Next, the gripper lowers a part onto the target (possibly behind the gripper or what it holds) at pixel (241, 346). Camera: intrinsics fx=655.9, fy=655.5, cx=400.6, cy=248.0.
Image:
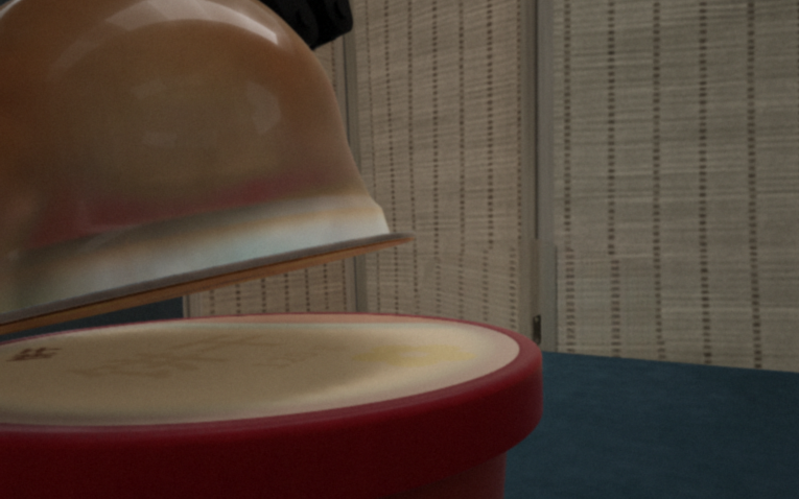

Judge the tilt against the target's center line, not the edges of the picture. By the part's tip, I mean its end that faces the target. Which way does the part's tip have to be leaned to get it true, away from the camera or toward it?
Away
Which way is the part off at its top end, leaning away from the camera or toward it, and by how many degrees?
Away from the camera, 5°
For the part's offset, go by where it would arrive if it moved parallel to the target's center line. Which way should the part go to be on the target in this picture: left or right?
right
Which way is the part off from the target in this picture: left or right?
left
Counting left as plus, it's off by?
13.2 mm
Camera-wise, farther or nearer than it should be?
Nearer
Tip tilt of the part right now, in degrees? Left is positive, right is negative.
-11°
